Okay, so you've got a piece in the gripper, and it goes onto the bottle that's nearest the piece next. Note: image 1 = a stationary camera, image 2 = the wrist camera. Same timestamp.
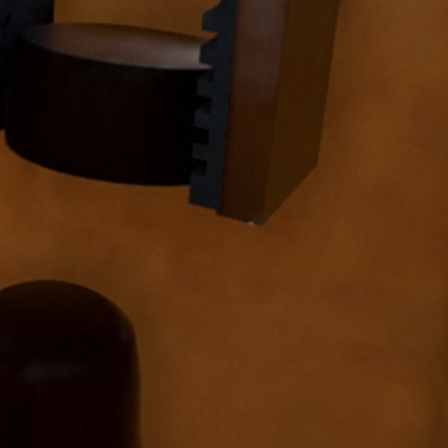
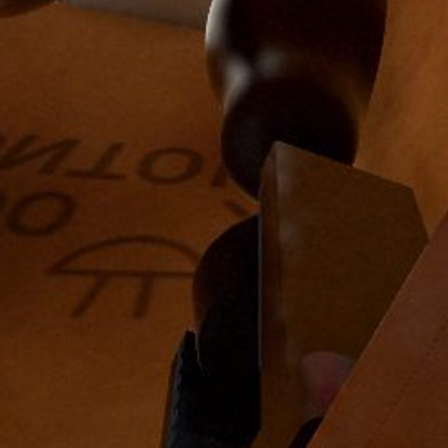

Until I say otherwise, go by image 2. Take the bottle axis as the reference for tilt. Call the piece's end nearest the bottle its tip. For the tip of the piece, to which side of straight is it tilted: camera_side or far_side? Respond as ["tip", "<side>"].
["tip", "camera_side"]

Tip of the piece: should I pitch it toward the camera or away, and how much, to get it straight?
Away, 3°

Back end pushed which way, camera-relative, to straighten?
Toward the camera.

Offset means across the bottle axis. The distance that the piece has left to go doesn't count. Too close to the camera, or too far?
Too far.

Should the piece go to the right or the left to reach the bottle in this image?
The left

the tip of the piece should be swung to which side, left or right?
right

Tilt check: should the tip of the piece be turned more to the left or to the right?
right

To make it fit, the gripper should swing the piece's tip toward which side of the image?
Right
